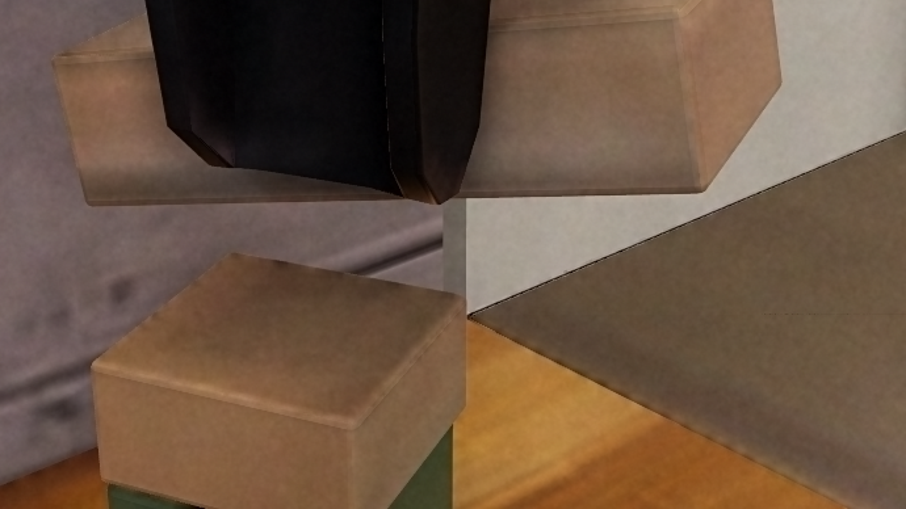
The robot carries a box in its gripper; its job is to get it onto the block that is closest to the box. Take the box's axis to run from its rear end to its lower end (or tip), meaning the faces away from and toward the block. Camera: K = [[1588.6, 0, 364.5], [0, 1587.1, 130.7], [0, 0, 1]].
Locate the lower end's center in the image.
[429, 148]

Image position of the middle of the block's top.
[285, 326]

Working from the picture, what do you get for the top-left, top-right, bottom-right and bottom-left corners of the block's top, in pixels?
[83, 363], [230, 247], [472, 292], [354, 425]

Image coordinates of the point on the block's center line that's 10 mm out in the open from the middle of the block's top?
[282, 239]

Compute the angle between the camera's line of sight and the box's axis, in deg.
74°

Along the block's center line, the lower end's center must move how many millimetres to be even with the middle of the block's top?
24 mm

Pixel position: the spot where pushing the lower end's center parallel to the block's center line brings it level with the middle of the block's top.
[431, 373]

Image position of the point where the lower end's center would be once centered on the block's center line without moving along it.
[276, 113]

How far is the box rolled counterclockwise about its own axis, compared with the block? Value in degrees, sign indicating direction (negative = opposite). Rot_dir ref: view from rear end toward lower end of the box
0

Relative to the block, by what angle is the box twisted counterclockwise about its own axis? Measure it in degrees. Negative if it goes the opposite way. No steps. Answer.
0

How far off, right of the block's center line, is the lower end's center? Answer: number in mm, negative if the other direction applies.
15

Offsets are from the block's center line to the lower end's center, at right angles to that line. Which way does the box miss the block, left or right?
right

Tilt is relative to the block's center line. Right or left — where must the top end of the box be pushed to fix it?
It must be pushed to the right.

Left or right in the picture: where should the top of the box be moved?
Right

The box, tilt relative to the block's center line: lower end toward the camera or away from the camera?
toward

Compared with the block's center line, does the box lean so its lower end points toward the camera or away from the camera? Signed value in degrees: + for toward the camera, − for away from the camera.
5

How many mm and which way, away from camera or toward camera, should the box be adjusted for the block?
11 mm away from the camera.

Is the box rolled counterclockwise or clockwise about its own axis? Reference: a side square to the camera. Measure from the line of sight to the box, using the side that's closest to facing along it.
clockwise
